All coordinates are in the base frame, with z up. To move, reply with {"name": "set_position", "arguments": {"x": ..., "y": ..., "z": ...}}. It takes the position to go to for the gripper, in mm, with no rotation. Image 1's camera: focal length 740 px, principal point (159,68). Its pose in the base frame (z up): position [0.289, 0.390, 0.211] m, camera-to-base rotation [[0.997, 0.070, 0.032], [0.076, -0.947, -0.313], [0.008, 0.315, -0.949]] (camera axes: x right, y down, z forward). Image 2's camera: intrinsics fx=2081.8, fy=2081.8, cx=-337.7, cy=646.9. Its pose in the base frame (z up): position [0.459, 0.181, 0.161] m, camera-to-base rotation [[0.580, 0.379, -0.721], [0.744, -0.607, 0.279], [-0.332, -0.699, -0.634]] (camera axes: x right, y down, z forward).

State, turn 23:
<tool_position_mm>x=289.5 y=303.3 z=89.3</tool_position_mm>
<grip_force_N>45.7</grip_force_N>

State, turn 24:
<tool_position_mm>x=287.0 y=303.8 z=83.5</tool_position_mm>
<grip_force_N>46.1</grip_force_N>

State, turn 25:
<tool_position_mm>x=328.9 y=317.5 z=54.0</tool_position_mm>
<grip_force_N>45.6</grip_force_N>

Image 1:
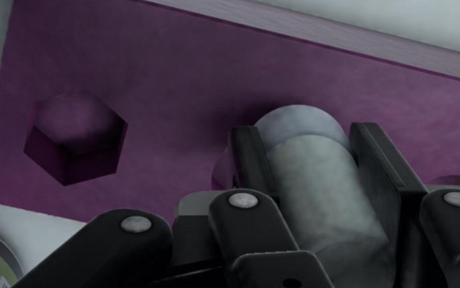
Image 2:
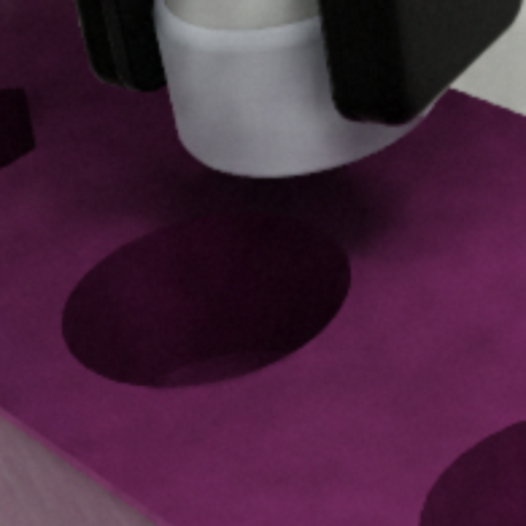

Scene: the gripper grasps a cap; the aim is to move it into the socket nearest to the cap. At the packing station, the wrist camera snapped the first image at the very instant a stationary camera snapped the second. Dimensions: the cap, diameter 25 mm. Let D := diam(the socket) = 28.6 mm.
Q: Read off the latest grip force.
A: 45.6 N

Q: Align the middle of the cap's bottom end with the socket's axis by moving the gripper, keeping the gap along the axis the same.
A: {"name": "set_position", "arguments": {"x": 325.6, "y": 302.4, "z": 54.0}}

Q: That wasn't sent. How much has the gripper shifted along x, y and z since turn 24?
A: x=41.9 y=13.7 z=-29.5

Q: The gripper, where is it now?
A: x=328.9 y=317.5 z=54.0

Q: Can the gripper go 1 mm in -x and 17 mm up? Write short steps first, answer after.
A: Now at x=328.9 y=317.5 z=54.0
Move by x=-1.0 y=0.0 z=17.0
x: 328.9 - 1.0 = 327.9
y: 317.5 + 0.0 = 317.5
z: 54.0 + 17.0 = 71.0
Final answer: {"name": "set_position", "arguments": {"x": 327.9, "y": 317.5, "z": 71.0}}
